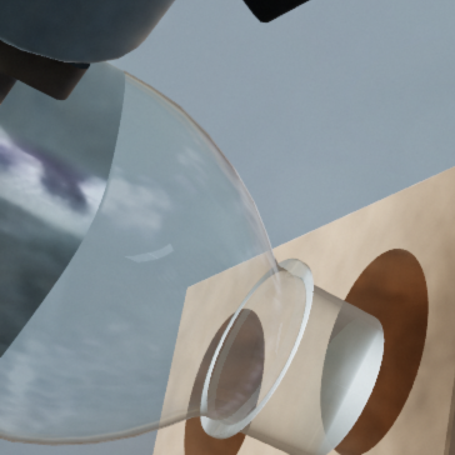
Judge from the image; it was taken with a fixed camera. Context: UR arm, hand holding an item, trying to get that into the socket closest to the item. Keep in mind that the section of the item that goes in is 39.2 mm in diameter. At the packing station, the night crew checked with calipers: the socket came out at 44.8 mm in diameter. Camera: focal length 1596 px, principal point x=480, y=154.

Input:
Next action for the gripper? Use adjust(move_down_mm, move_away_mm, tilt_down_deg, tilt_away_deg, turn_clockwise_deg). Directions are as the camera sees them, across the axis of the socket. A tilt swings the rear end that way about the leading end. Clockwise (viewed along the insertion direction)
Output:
adjust(-9.1, 1.4, 10, -2, 0)
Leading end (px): x=337, y=387
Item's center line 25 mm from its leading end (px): x=235, y=336
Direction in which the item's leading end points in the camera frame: [0.79, 0.46, 0.40]
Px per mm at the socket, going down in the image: 4.8
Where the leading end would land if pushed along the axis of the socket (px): x=362, y=394
